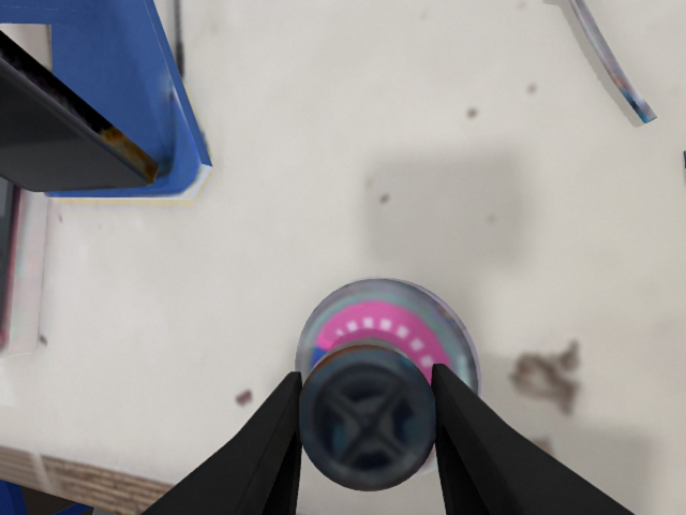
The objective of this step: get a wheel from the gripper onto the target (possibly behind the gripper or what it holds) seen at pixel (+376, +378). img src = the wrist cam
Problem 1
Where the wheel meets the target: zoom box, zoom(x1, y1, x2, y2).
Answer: zoom(230, 165, 580, 515)
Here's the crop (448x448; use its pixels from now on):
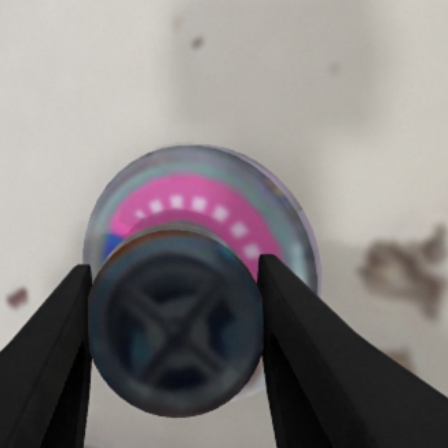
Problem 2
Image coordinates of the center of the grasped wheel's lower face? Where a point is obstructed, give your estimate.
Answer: (174, 309)
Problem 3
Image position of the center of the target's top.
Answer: (186, 273)
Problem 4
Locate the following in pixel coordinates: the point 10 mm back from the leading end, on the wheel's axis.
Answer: (175, 324)
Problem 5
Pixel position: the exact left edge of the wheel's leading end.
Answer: (89, 306)
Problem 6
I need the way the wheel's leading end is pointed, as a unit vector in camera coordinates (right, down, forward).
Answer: [0.04, 0.04, 1.00]
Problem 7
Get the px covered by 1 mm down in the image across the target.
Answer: 4.4
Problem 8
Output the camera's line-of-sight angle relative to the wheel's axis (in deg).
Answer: 17°
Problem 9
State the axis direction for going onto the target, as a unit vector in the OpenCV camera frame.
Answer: [0.44, 0.01, 0.90]
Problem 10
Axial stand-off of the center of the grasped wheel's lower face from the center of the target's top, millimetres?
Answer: 8.1 mm
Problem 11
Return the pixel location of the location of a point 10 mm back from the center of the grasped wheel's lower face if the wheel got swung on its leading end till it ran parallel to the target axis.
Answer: (154, 324)
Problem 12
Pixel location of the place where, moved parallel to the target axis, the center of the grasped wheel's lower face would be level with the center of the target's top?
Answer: (188, 298)
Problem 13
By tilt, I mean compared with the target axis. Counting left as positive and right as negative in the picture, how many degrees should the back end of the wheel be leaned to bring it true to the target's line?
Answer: 24°
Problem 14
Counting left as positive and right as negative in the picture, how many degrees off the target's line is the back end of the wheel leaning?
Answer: -24°
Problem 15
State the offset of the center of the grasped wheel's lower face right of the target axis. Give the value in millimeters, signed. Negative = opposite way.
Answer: +0.3
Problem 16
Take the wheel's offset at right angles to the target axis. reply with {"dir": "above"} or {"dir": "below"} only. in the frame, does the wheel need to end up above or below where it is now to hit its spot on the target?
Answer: {"dir": "above"}
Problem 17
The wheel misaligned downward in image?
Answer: Yes
